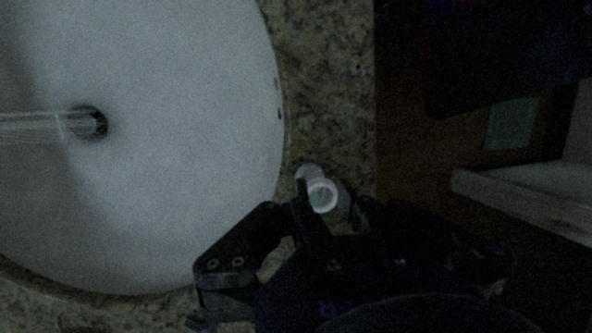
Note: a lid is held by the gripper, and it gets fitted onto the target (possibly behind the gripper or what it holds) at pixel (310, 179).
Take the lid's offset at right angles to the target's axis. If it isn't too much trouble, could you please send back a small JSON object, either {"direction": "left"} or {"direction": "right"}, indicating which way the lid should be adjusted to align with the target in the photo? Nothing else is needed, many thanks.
{"direction": "left"}

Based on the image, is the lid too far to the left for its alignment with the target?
No

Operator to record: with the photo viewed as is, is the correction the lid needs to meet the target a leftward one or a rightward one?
Leftward

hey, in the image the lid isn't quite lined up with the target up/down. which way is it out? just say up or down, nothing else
down
